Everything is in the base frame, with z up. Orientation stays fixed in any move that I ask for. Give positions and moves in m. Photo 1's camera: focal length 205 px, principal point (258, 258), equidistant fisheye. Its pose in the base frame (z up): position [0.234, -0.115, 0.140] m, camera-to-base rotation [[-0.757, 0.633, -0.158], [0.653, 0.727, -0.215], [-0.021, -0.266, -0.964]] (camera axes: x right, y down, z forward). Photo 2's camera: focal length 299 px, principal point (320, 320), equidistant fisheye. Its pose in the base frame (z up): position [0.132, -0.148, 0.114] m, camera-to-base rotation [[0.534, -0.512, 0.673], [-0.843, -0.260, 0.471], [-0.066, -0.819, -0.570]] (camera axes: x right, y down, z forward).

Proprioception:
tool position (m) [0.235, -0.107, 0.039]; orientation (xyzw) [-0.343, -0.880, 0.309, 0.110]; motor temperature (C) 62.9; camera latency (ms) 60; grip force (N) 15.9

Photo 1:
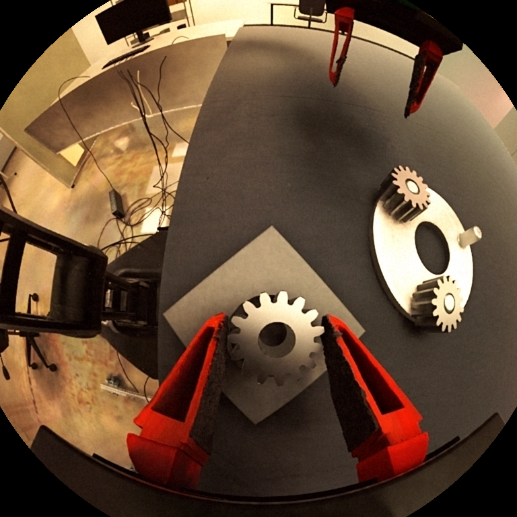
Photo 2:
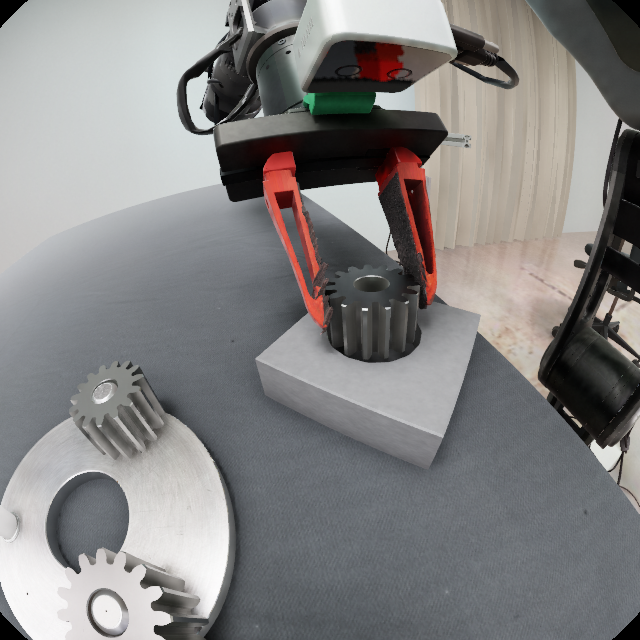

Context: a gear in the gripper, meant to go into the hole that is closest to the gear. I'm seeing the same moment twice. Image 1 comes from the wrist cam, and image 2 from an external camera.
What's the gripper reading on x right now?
0.235

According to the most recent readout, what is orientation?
[-0.343, -0.880, 0.309, 0.110]
